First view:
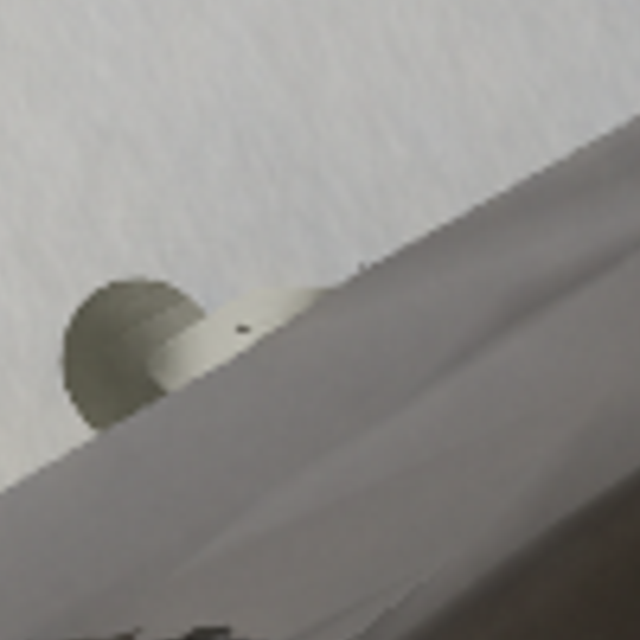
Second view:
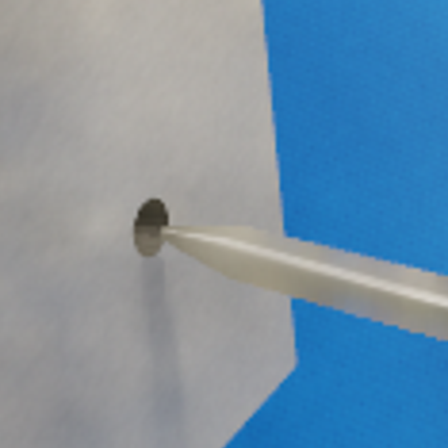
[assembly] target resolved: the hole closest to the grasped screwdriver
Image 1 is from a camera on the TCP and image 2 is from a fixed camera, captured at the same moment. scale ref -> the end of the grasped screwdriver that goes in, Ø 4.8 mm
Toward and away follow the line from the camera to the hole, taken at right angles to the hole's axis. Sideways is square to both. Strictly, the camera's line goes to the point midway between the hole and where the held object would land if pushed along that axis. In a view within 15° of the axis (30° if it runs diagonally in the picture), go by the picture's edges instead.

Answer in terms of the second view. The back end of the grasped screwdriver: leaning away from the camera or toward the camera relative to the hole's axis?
Toward

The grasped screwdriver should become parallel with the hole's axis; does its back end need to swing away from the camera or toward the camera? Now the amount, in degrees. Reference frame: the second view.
9 degrees away
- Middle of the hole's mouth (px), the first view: [143, 364]
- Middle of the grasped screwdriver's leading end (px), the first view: [168, 365]
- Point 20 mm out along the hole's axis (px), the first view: [367, 243]
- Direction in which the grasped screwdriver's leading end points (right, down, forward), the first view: [-0.37, -0.01, 0.93]
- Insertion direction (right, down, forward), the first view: [-0.35, 0.17, 0.92]
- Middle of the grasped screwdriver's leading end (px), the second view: [165, 233]
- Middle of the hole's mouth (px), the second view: [151, 227]
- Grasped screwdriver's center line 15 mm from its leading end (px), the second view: [292, 268]
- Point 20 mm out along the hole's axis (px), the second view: [345, 256]
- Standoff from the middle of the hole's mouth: 1.8 mm
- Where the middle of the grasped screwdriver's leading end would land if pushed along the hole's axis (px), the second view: [149, 230]
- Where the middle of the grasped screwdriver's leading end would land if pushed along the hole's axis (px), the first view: [149, 375]
